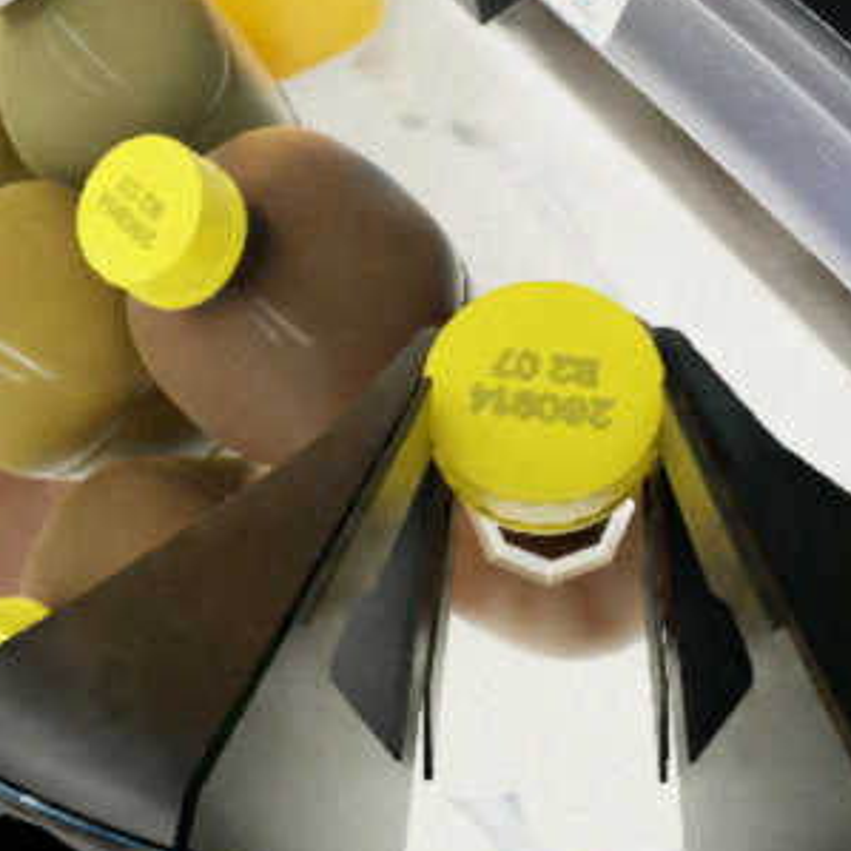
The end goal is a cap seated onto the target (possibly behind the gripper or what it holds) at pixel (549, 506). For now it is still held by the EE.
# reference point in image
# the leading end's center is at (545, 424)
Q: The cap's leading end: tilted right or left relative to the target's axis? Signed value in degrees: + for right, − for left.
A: -2
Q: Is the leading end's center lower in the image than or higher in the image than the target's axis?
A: higher
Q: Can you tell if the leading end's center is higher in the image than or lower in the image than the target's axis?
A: higher
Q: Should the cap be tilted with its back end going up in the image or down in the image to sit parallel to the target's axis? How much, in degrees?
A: down, 16°
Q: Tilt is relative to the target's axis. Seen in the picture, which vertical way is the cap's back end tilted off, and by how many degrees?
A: Up, 16°
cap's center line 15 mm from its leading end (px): (543, 388)
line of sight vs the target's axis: 7°
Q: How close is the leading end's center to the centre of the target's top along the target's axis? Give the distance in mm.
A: Can't tell exactly from nearly end-on: about 0 to 11 mm. A side view would help.
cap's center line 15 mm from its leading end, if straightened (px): (539, 423)
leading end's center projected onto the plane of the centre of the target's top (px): (547, 424)
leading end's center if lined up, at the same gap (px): (546, 512)
